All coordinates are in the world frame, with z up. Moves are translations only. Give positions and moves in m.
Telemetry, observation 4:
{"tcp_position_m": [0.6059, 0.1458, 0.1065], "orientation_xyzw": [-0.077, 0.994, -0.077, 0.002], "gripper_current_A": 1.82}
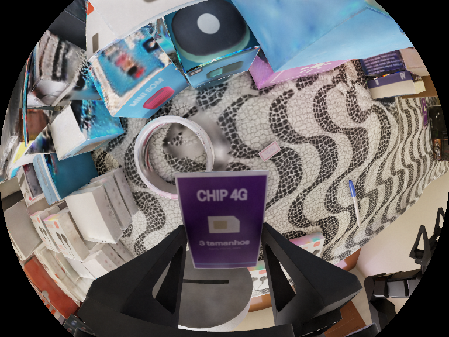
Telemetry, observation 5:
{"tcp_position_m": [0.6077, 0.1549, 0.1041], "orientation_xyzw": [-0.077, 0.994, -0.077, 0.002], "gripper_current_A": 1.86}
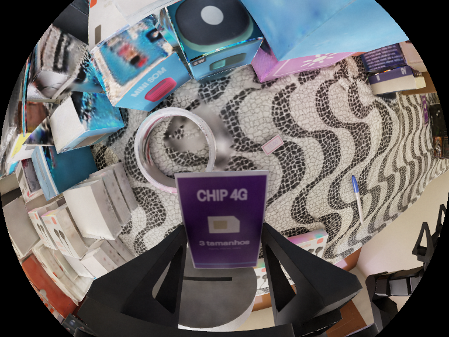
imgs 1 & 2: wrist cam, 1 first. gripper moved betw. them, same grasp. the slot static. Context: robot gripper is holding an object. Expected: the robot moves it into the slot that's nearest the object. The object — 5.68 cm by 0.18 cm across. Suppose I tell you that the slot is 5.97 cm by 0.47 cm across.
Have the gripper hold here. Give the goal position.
[0.6077, 0.1549, 0.1041]
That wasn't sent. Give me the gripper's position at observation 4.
[0.6059, 0.1458, 0.1065]
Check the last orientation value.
[-0.077, 0.994, -0.077, 0.002]
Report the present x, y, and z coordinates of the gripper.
[0.6077, 0.1549, 0.1041]
